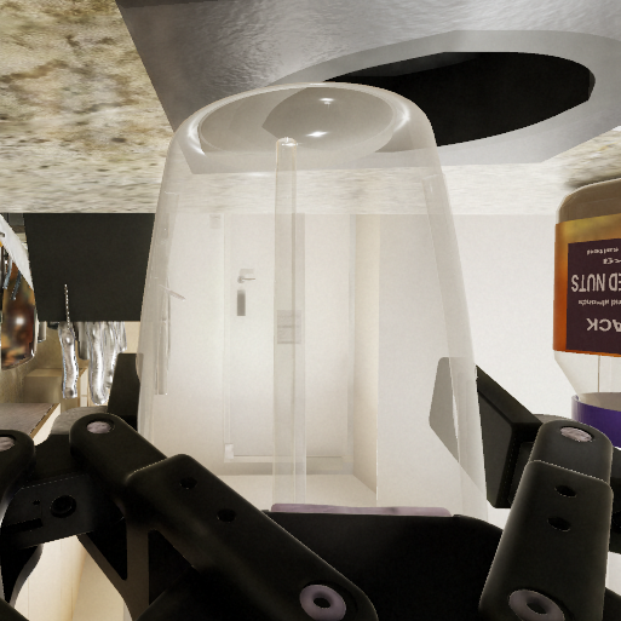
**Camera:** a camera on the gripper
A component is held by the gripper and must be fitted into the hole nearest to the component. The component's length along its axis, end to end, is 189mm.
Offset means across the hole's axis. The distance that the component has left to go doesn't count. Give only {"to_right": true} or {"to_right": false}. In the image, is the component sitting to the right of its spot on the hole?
{"to_right": false}
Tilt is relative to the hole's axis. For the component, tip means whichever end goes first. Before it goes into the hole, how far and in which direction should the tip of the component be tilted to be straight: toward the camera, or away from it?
4° toward the camera
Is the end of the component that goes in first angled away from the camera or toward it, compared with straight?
away
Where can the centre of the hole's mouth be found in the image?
[413, 114]
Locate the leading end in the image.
[293, 127]
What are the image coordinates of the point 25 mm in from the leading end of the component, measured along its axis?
[293, 218]
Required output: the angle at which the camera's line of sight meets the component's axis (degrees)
70
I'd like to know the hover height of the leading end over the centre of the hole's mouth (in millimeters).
1.7
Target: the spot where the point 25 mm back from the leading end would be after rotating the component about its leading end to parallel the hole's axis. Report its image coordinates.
[292, 219]
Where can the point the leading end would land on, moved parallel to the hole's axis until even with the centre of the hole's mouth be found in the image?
[293, 121]
